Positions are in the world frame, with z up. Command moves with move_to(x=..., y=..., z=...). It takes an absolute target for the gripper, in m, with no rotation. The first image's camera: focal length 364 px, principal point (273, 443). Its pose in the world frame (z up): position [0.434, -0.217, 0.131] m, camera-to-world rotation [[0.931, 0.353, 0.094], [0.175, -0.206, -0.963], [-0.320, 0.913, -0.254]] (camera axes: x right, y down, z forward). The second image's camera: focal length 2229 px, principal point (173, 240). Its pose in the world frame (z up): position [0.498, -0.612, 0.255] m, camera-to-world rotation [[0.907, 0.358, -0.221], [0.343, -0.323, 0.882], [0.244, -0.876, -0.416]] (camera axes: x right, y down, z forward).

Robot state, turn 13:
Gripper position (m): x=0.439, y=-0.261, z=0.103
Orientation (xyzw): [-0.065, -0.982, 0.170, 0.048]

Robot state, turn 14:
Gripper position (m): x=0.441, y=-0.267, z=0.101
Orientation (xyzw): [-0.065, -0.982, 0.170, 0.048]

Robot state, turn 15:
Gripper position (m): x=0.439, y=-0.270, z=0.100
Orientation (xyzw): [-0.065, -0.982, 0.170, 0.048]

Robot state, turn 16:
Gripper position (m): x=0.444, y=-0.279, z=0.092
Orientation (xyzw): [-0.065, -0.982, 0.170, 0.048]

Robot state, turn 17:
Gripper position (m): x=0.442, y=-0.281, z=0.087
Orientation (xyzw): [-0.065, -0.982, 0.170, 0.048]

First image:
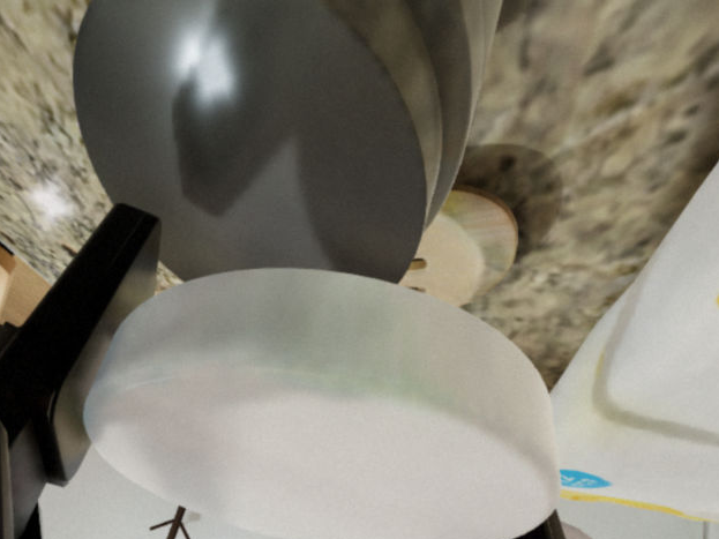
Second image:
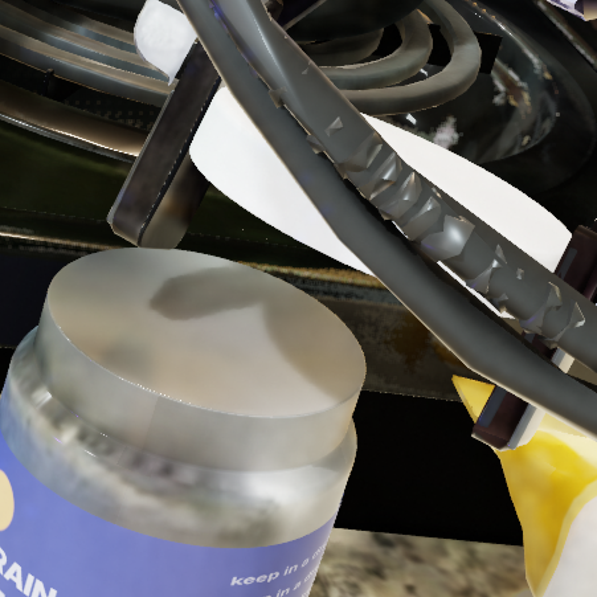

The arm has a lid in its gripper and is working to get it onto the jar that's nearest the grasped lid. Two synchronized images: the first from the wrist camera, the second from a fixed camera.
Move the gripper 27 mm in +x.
move_to(x=0.469, y=-0.281, z=0.087)

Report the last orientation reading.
[-0.065, -0.982, 0.170, 0.048]

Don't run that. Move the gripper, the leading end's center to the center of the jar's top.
move_to(x=0.419, y=-0.276, z=0.056)
